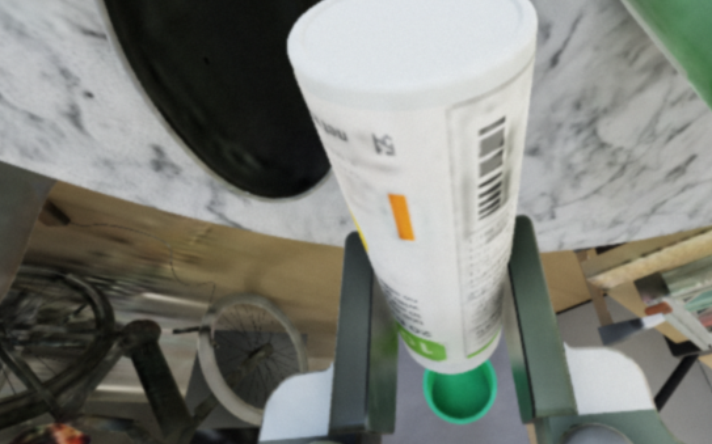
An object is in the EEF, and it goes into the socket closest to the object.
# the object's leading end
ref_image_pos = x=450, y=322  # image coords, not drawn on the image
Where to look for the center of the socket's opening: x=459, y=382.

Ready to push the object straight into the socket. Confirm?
No. Tilt the object's tail end 4 deg toward the bottom of the picture, pivoting on its leading end. Then slide it straight in.
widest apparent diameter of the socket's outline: 70 px
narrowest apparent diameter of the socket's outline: 65 px
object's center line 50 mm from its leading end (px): x=435, y=206
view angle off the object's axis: 24 deg

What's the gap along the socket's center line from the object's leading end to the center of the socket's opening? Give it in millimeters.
Unclear from nearly end-on: about 76 to 96 mm. A look from the side would settle it.
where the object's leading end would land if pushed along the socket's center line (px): x=459, y=383
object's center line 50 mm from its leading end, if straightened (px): x=437, y=221
